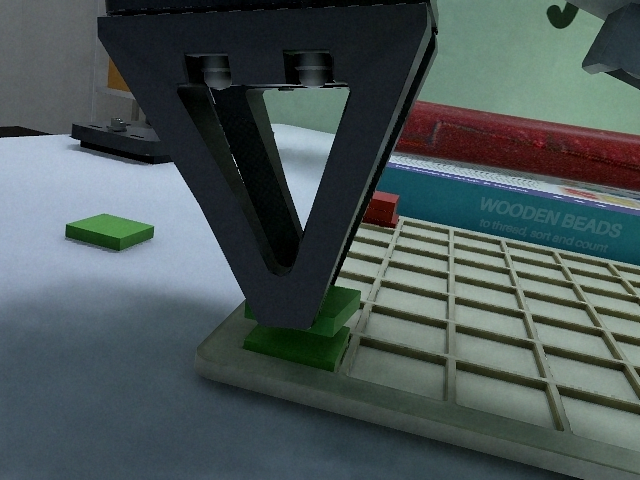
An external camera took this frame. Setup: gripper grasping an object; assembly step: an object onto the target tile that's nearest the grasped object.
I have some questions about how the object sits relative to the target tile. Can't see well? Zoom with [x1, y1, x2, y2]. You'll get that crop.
[180, 210, 390, 420]
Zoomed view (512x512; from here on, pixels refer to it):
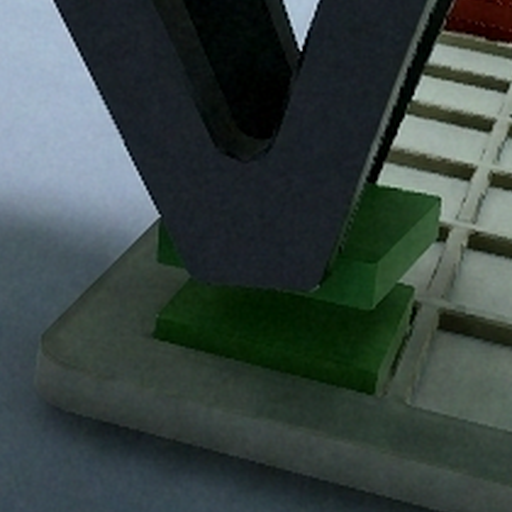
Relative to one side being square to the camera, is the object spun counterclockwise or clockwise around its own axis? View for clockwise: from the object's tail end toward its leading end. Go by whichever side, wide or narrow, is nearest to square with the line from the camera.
Clockwise
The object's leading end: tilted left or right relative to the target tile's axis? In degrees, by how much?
4° right
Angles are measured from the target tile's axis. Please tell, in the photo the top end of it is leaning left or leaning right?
left
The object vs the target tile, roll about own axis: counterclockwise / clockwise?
Clockwise
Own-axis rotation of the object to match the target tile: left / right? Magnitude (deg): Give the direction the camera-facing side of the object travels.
8° right
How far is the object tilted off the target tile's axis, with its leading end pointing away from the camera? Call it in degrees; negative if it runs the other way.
-1
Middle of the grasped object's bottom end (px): (302, 250)
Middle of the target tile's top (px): (293, 300)
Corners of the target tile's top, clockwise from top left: (220, 237), (418, 285), (379, 373), (153, 316)
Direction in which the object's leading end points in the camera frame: [-0.09, 0.97, 0.24]
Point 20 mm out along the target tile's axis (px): (321, 137)
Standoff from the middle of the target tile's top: 6.4 mm
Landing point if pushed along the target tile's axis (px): (294, 301)
